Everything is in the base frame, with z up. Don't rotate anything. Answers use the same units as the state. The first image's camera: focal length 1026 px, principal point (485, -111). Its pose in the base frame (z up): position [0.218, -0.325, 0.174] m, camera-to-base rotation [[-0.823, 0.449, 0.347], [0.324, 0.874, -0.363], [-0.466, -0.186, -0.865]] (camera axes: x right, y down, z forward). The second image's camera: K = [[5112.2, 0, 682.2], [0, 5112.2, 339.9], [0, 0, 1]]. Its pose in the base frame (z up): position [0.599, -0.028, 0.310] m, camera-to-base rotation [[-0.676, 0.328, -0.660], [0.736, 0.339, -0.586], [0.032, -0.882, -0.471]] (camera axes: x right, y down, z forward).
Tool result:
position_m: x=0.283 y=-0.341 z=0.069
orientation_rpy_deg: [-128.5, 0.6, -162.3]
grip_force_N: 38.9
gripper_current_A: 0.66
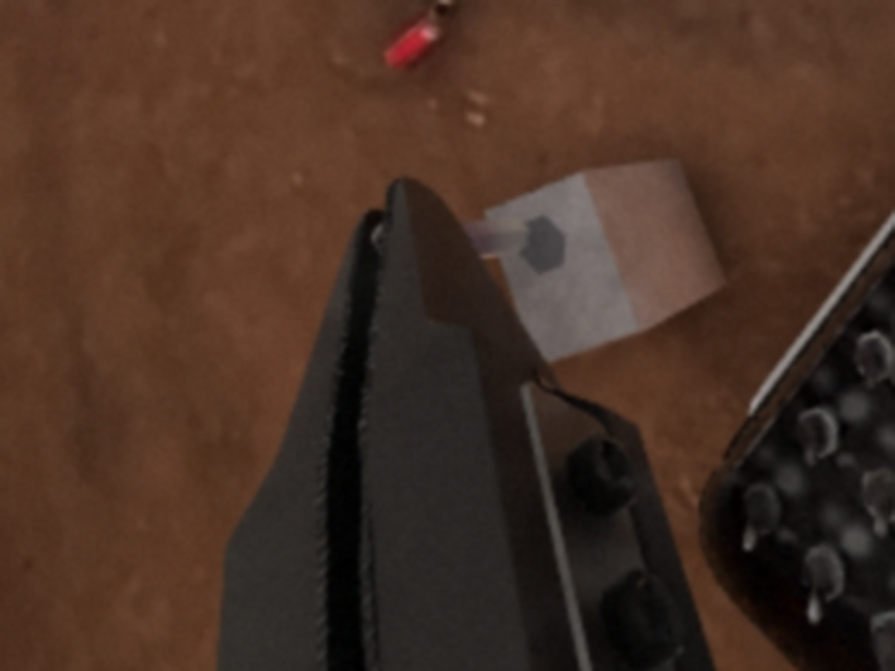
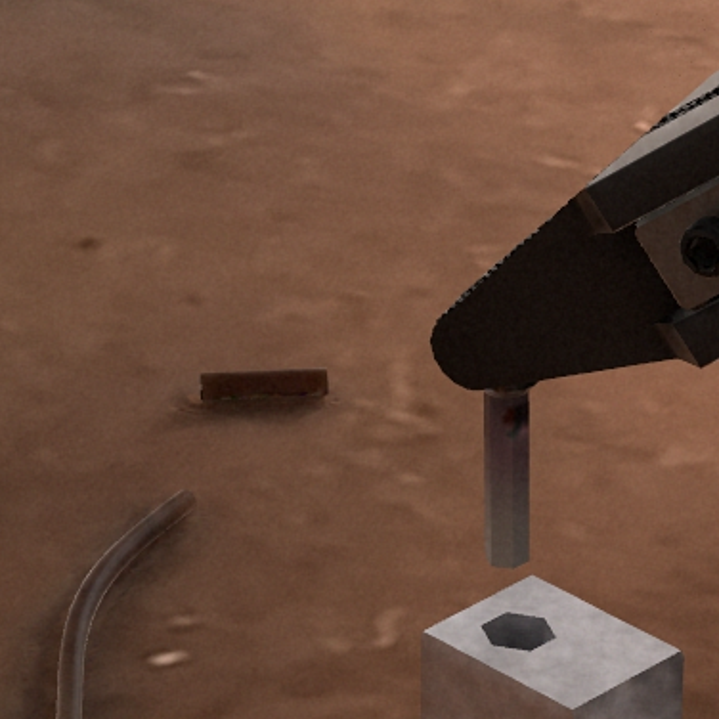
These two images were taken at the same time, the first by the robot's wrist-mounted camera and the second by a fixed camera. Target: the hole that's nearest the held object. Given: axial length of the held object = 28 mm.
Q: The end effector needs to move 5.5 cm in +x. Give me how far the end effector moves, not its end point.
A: x=0.055 y=0.000 z=0.000
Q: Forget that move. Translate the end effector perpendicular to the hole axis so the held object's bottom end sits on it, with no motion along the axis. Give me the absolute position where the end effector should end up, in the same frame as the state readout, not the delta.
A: x=0.283 y=-0.339 z=0.069
